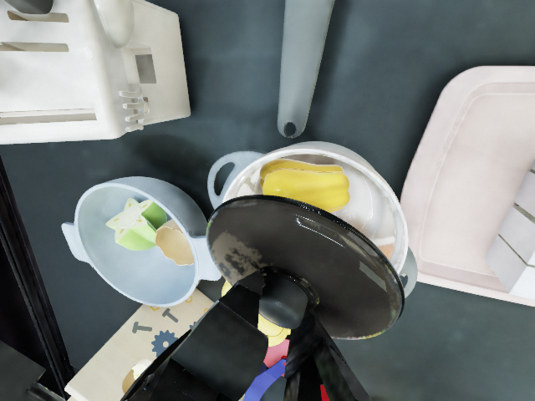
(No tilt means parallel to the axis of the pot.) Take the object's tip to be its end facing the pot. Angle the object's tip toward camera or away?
away

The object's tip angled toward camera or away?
toward

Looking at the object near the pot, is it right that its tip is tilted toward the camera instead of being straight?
Yes

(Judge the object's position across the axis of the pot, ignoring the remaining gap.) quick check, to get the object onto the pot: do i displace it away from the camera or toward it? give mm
toward the camera, 8.6 mm

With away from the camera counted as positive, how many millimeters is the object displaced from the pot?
8.6 mm

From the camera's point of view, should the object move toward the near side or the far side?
Toward the near side.

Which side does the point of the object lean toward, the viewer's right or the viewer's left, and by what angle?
The viewer's right, 6°
